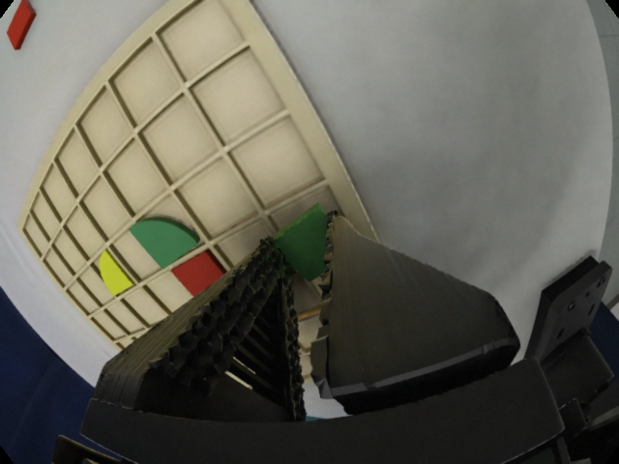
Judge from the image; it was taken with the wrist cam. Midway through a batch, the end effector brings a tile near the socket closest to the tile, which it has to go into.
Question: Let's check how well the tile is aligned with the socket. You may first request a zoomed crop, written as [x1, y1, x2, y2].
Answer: [230, 160, 380, 310]
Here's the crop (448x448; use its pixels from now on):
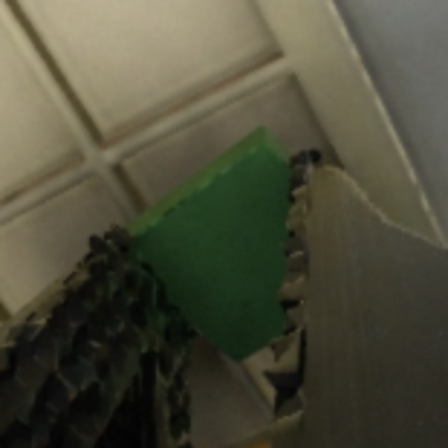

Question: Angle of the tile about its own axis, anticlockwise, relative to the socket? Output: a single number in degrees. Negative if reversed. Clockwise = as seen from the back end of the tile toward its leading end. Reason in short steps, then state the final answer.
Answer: Across its leading end, its midline runs from (177, 291) to (326, 191)
Matched to the socket, that would run from (166, 279) to (336, 205)
So it's rolled about 12° anticlockwise
So: 12

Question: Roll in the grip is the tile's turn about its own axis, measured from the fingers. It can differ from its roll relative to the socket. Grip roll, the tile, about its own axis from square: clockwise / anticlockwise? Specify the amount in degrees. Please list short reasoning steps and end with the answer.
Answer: Across its leading end, its midline runs from (177, 291) to (326, 191)
Square in the fingers, that would run from (161, 272) to (340, 213)
So it's rolled about 18° anticlockwise
So: Anticlockwise, 18°

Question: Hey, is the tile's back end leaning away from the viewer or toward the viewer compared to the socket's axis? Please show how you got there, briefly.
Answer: Leading end at (248, 244)
10 mm back along its center line: (249, 291)
If it were straight, that would be at (249, 285)
The difference has a component of 6.3 px away from the viewer
At about 6.72 px/mm, that's 6.3 / 6.72 = 0.9 mm
Its back end leans asin(0.9 / 10) = 5° that way, so its leading end points toward the viewer
So: Away

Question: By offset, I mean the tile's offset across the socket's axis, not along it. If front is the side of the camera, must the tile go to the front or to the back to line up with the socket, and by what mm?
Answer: To the front, 4.2 mm.

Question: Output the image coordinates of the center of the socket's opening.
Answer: (248, 203)

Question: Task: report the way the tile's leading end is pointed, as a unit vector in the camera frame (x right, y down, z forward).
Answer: [0.00, -0.56, 0.83]

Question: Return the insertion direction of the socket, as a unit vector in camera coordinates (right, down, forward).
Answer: [0.01, -0.48, 0.88]

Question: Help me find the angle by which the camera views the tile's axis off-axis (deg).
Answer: 36°

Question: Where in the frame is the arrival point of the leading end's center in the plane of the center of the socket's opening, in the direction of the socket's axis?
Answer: (248, 230)

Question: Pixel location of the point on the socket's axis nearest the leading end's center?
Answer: (249, 216)

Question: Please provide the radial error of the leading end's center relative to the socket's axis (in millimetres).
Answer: 4.2 mm
